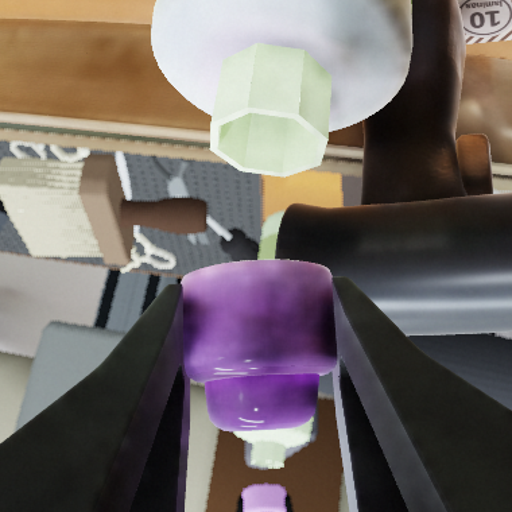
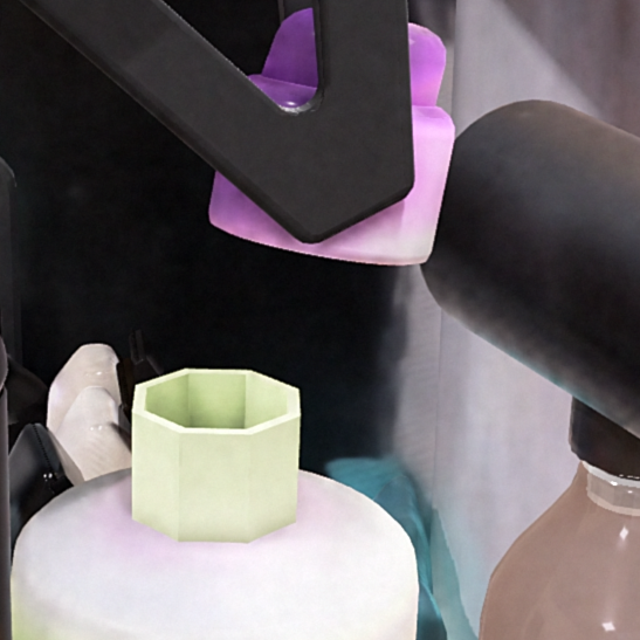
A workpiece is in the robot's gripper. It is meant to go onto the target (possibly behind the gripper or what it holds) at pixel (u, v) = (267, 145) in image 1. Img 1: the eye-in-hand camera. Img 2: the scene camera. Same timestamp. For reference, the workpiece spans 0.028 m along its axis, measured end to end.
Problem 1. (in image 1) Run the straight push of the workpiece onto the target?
No. Tilt the workpiece's back end 11° left and 10° closer to the camera, pivoting on its leading end. Move the workpiece 1.3 mm left and 12.1 mm closer to the camera. Then push it straight on.
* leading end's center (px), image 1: (255, 276)
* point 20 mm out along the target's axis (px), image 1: (253, 244)
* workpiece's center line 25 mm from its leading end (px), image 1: (263, 414)
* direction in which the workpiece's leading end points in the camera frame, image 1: [-0.05, -0.92, 0.38]
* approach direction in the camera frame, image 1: [0.14, -0.84, 0.53]
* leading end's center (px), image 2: (317, 242)
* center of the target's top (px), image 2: (216, 399)
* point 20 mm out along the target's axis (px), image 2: (218, 249)
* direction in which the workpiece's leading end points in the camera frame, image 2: [-0.17, 0.96, 0.21]
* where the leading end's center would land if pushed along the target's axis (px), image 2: (311, 396)
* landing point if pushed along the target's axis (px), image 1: (269, 180)
